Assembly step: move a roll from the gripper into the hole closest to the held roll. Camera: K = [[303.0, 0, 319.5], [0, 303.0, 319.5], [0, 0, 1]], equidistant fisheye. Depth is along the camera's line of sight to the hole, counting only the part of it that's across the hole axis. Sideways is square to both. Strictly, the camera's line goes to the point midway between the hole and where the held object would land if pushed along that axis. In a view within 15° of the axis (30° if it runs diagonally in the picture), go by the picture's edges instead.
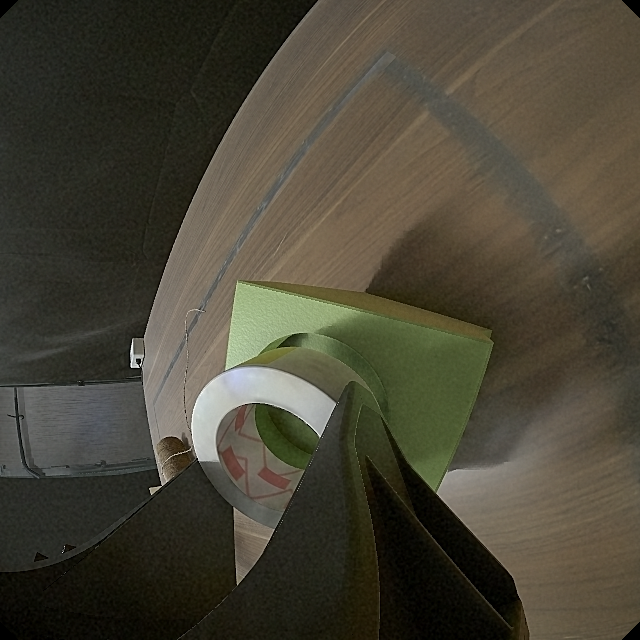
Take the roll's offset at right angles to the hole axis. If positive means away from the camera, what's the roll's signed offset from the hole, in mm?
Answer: +2 mm
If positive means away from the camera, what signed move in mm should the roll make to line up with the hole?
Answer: -2 mm
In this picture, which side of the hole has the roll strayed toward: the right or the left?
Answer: It has strayed toward the right.
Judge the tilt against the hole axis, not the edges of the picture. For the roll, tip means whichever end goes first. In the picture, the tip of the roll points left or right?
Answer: left
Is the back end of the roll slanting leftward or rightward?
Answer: It slants rightward.
